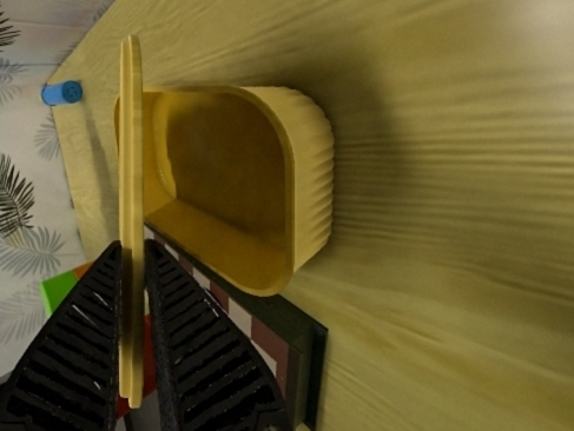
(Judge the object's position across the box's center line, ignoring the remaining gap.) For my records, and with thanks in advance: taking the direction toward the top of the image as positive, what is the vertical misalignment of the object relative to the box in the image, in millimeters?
-7.4 mm
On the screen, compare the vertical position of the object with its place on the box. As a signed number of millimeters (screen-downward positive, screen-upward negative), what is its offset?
+7.4 mm
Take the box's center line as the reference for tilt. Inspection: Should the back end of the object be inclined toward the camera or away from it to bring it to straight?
The back end should be inclined 23° toward the camera.
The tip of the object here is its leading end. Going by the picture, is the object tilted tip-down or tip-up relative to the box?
tip-down
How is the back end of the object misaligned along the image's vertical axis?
Tilted up
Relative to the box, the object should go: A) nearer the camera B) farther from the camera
B
